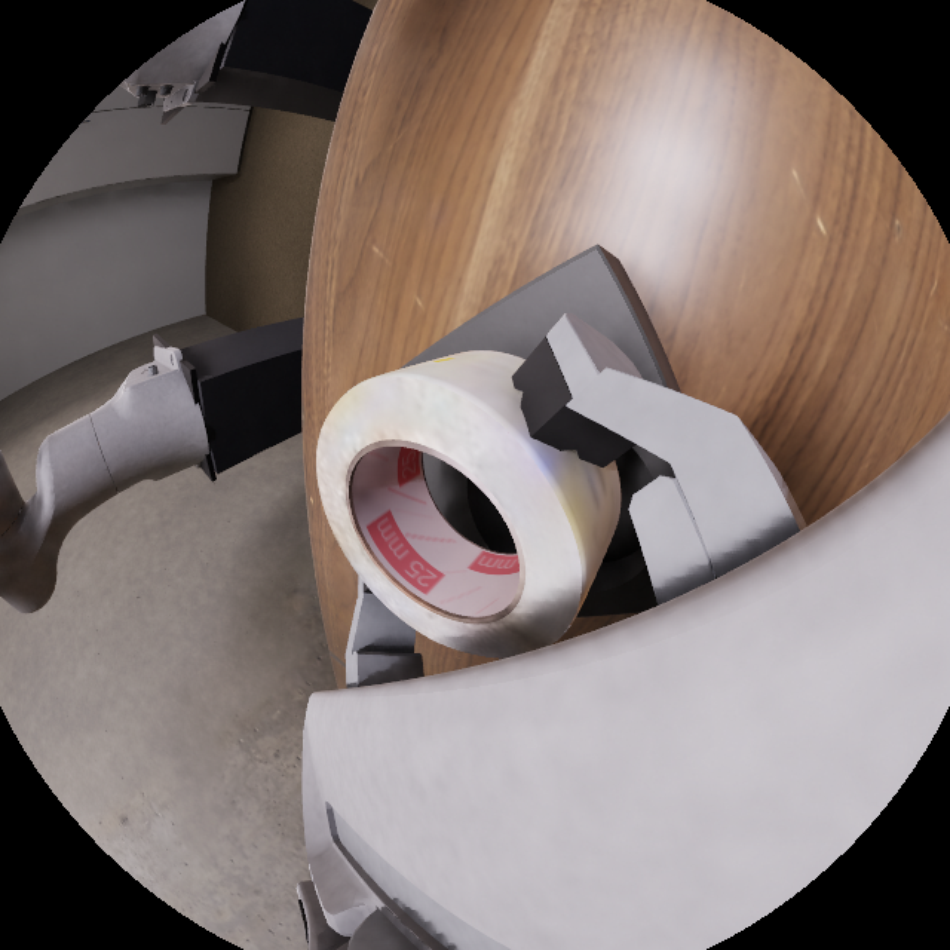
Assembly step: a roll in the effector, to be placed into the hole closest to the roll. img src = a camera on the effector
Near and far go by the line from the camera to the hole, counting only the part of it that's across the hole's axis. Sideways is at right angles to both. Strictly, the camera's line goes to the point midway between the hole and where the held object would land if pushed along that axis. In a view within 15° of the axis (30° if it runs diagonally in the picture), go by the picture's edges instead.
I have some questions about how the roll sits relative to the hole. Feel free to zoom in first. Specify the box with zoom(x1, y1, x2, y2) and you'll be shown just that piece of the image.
zoom(300, 130, 870, 700)
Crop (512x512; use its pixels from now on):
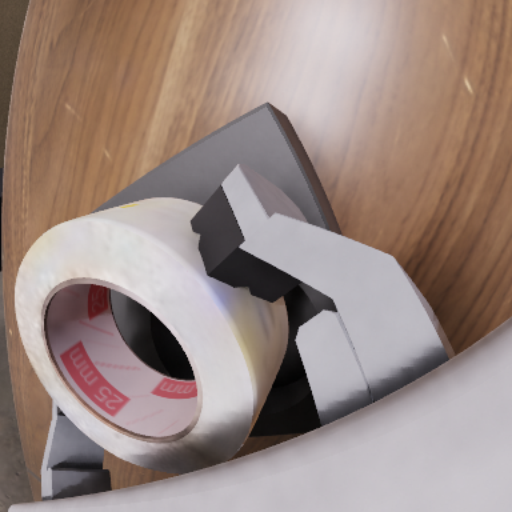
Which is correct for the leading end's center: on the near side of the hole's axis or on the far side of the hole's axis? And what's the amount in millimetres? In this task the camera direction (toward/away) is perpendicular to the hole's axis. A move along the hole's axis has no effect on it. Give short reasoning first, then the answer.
Leading end at (170, 316), hole at (229, 344)
Gap along the axis ≈ 23.8 mm
Pushed straight in, it lands at (203, 285)
Its miss has a component of 29.2 px to the near side
Scale that way ≈ 2.33 px/mm
Offset = 29.2 / 2.33 = 12.5 mm
Answer: Near side, 12.5 mm
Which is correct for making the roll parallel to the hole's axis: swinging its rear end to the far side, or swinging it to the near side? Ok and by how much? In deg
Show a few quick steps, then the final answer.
If it were straight, the roll would be seen about 40° from end-on
It's seen about 40° from end-on
Its rear end leans 40 - 40 = 0°
Answer: 0°
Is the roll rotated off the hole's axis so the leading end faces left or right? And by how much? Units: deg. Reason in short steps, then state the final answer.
Leading end at (170, 316)
20 mm back along its center line: (130, 351)
If it were straight, that would be at (131, 353)
The difference has a component of 2.2 px left
At about 4.1 px/mm, that's 2.2 / 4.1 = 0.5 mm
Its rear end leans asin(0.5 / 20) = 1° that way, so its leading end points right
Answer: Right, 1°
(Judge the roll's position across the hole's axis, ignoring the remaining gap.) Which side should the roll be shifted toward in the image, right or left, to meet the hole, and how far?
Right, 20.4 mm
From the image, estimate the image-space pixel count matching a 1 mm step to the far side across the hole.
2.2
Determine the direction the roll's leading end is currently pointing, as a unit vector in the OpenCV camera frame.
[0.52, -0.41, 0.75]
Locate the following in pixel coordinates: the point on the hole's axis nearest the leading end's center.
(204, 383)
